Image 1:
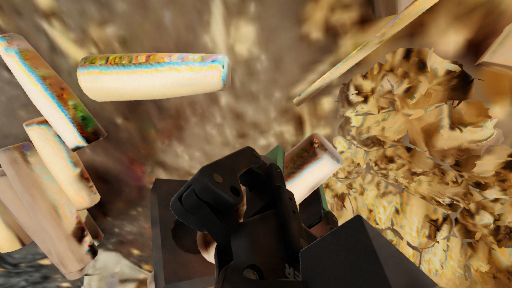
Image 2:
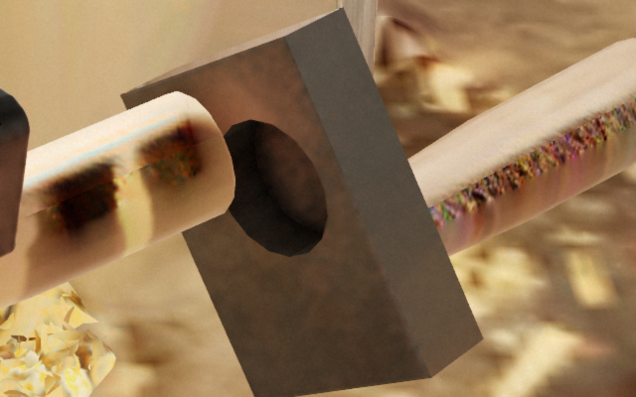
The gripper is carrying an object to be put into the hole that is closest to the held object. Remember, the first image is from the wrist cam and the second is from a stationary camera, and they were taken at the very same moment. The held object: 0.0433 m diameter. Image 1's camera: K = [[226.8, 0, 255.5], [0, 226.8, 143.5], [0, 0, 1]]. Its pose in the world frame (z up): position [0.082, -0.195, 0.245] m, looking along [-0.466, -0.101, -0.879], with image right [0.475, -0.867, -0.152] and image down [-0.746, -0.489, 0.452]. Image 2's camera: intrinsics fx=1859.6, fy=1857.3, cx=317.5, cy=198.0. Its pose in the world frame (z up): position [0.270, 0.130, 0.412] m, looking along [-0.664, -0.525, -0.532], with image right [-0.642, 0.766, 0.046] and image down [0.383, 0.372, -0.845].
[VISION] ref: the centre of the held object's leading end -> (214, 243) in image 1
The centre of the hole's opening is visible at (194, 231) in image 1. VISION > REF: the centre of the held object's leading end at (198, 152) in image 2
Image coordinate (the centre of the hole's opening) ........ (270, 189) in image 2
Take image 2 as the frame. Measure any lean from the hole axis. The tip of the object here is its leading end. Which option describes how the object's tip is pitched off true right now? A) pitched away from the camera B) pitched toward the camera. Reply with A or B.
B

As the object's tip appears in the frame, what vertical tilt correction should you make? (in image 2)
Tip tilted up

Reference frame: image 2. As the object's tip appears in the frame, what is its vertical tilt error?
Tip tilted down

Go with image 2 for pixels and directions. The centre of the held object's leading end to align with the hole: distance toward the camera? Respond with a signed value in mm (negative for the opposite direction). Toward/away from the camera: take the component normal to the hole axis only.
10

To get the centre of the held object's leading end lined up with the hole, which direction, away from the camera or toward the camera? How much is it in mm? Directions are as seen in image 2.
toward, 10 mm
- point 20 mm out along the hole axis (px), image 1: (201, 221)
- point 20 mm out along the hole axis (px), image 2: (230, 212)
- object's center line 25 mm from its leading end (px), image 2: (135, 179)
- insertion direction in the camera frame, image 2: [0.64, -0.38, 0.66]
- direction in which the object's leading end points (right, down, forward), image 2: [0.79, -0.37, 0.49]
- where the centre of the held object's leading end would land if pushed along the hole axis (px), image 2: (221, 139)
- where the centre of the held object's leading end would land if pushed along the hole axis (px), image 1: (210, 249)

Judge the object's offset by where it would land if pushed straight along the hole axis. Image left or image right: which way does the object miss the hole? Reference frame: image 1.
Image right

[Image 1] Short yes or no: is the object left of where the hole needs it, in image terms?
No

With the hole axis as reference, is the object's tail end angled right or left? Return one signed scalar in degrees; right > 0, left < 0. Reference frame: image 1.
11

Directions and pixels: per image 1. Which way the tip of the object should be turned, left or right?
It should be turned to the right.

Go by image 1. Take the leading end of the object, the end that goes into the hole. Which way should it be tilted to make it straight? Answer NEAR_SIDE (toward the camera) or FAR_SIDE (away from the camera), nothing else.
FAR_SIDE

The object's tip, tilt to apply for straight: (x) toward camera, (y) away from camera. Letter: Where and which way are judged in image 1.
y
